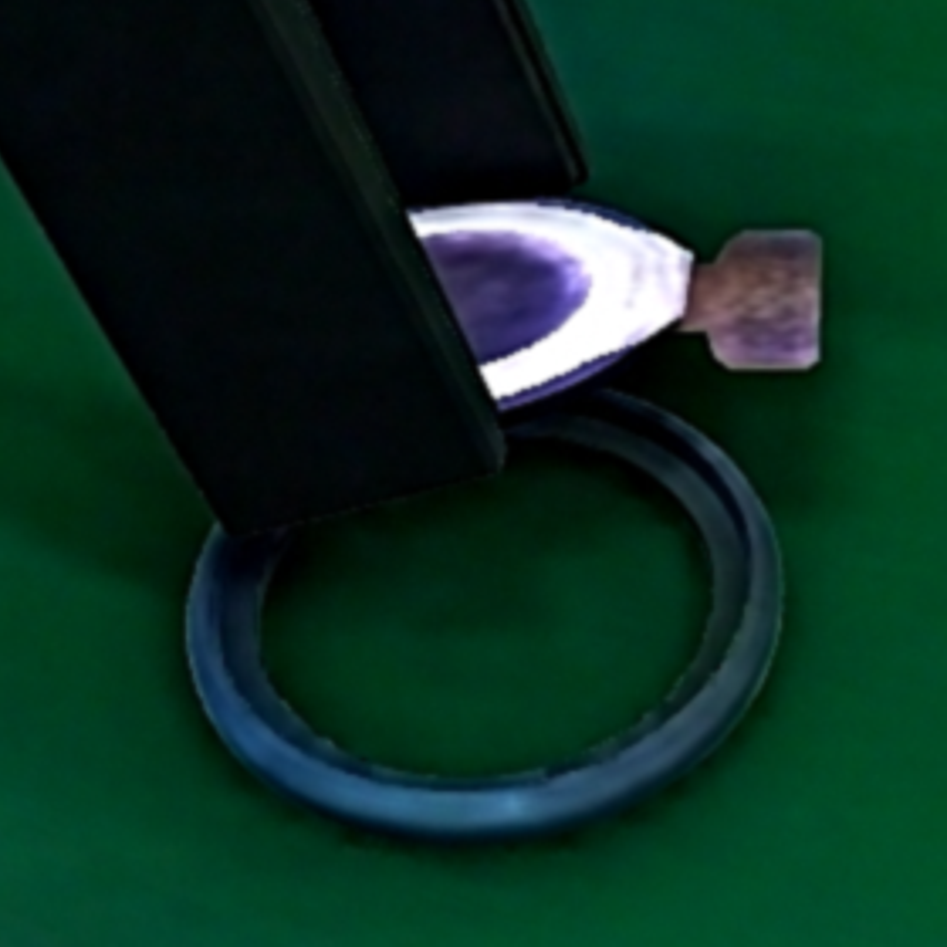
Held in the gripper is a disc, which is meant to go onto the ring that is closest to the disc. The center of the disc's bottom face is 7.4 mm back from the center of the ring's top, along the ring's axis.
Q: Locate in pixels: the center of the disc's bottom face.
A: (512, 322)
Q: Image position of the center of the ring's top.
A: (478, 567)
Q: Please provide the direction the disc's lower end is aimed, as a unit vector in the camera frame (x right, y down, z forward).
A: [0.19, 0.90, 0.40]
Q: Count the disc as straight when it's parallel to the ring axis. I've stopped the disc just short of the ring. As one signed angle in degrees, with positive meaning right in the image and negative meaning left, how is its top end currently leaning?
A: -2°
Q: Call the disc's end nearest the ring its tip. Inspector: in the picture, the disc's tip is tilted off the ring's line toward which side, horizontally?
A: Right
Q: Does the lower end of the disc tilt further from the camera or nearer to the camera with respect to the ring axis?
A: nearer
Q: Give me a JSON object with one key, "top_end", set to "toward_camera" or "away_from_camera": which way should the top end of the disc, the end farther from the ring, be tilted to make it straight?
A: {"top_end": "toward_camera"}
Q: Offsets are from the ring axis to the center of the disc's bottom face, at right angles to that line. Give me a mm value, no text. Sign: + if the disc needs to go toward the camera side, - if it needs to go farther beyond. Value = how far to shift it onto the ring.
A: 21.8
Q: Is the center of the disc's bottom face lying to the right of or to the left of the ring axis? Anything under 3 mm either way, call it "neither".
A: right
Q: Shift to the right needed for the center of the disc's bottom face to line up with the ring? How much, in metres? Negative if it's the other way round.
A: -0.0056
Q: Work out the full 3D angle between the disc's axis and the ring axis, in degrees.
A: 13 deg
